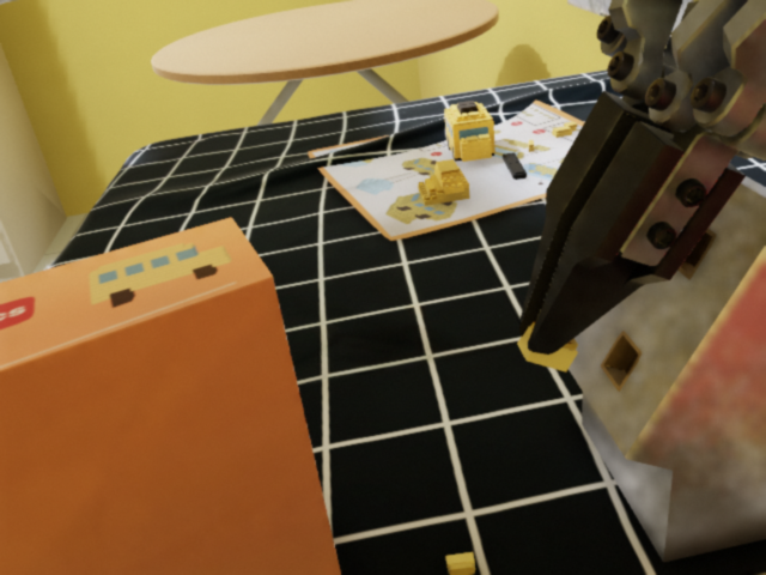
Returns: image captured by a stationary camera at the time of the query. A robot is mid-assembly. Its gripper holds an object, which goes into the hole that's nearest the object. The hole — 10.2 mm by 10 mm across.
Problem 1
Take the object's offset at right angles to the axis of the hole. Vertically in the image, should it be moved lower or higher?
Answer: Higher

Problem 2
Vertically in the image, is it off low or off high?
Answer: Low

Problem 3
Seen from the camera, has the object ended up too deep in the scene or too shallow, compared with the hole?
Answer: Too shallow
